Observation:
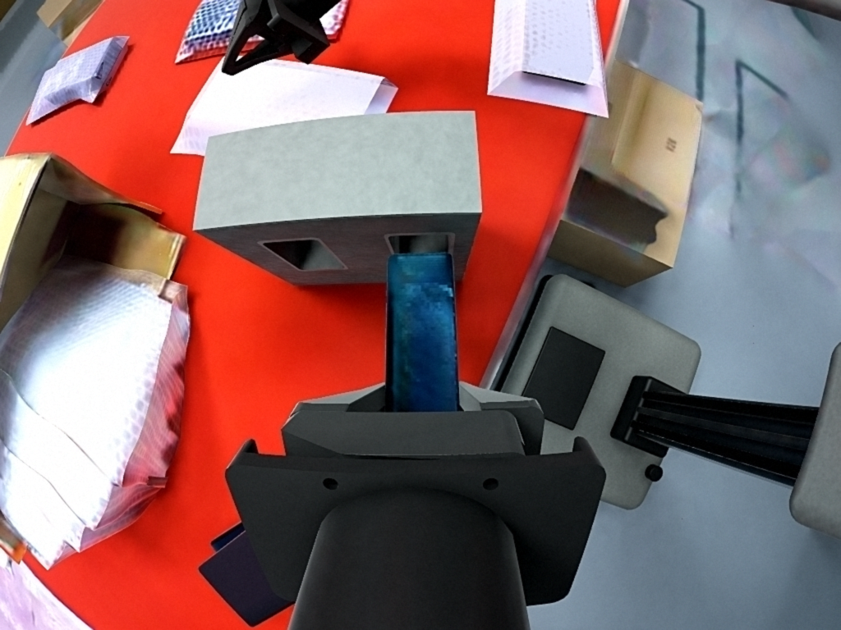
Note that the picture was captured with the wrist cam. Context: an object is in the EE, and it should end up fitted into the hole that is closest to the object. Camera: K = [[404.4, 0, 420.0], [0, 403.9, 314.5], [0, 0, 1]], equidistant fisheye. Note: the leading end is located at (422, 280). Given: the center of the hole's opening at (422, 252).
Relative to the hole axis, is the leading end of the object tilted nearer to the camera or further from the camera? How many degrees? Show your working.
If it were straight, the object would be seen about 79° from end-on
It's seen about 64° from end-on
Its tail end leans 79 - 64 = 15° nearer to the camera, so its leading end points further from the camera
Final answer: further, 15°
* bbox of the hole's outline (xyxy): [387, 234, 451, 266]
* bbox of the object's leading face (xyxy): [388, 250, 451, 304]
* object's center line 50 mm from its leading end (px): (423, 363)
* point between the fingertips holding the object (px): (423, 393)
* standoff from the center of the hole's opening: 20.6 mm
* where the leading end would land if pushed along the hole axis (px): (422, 247)
